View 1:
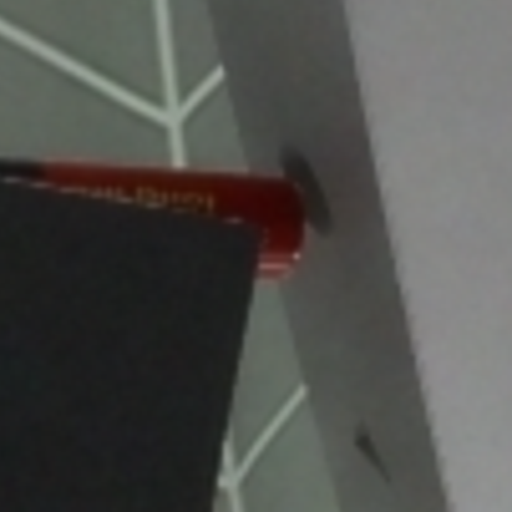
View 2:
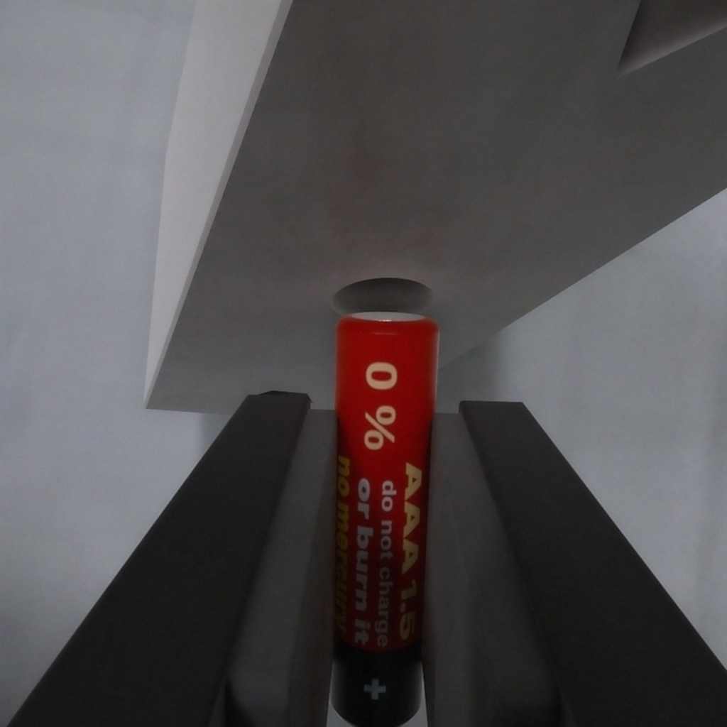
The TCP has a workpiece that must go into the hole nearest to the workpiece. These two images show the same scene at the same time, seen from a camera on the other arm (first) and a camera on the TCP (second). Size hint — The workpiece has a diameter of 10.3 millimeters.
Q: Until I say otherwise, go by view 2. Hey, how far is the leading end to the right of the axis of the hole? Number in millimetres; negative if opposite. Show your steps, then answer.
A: Leading end at (387, 315), hole at (382, 302)
Gap along the axis ≈ 2.9 mm
Pushed straight in, it lands at (386, 289)
Its miss has a component of 4.3 px right
Scale that way ≈ 9.71 px/mm
Offset = 4.3 / 9.71 = 0.4 mm
Final answer: 0.4
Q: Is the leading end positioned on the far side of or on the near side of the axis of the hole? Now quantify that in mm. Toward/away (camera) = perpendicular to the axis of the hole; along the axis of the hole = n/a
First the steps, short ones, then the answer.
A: View 2: leading end at (387, 315), hole at (382, 302)
View 1: leading end at (289, 228), hole at (305, 190)
Let g be the gap along the axis, d the offset away from view 2's camera, and s the offset to the right in view 2
s ≈ 0.4 mm
In view 2 it looks 1.4 mm out along the axis: 0.9 g + 0.43 d = 1.4
In view 1 it looks 2.8 mm across the axis (down is positive): -0.98 d - 0.21 s = 2.8
Solving: g = 3.0 mm, d = -2.9 mm
Final answer: Near side, 2.9 mm
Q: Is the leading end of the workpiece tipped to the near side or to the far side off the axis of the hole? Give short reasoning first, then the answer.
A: If it were straight, the workpiece would be seen about 66° from end-on
It's seen about 96° from end-on
Its tail end leans 96 - 66 = 30° to the far side, so its leading end points to the near side
Final answer: Near side
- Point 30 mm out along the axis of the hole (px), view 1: (39, 329)
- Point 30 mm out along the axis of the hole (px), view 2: (398, 608)
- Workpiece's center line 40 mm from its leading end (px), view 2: (376, 674)
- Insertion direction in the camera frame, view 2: [-0.04, -0.94, 0.34]
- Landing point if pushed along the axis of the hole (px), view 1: (314, 216)
